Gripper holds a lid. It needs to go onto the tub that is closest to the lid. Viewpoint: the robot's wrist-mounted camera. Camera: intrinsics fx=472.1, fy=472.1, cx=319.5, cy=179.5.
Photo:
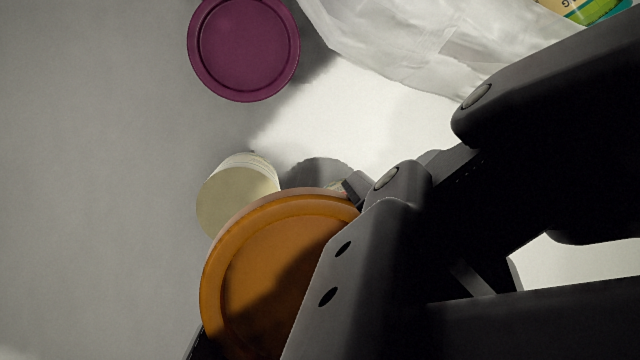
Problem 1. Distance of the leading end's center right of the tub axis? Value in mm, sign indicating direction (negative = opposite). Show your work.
Leading end at (304, 284), tub at (239, 208)
Gap along the axis ≈ 117.3 mm
Pushed straight on, it lands at (293, 172)
Its miss has a component of 49.1 px right
Scale that way ≈ 2.04 px/mm
Offset = 49.1 / 2.04 = 24.1 mm
=> +24.1
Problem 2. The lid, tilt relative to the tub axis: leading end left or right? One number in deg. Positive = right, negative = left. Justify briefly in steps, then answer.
Leading end at (304, 284)
10 mm back along its center line: (309, 304)
If it were straight, that would be at (307, 305)
The difference has a component of 2.7 px right
At about 4.3 px/mm, that's 2.7 / 4.3 = 0.6 mm
Its rear end leans asin(0.6 / 10) = 3° that way, so its leading end points left
=> -3
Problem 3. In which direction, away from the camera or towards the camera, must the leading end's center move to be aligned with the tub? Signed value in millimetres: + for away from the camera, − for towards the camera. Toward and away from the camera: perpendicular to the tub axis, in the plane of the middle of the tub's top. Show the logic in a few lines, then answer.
Leading end at (304, 284), tub at (239, 208)
Gap along the axis ≈ 117.3 mm
Pushed straight on, it lands at (293, 172)
Its miss has a component of 41.9 px towards the camera
Scale that way ≈ 1.95 px/mm
Offset = 41.9 / 1.95 = 21.5 mm
=> +21.5
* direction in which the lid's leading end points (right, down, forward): [-0.15, -0.23, 0.96]
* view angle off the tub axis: 19°
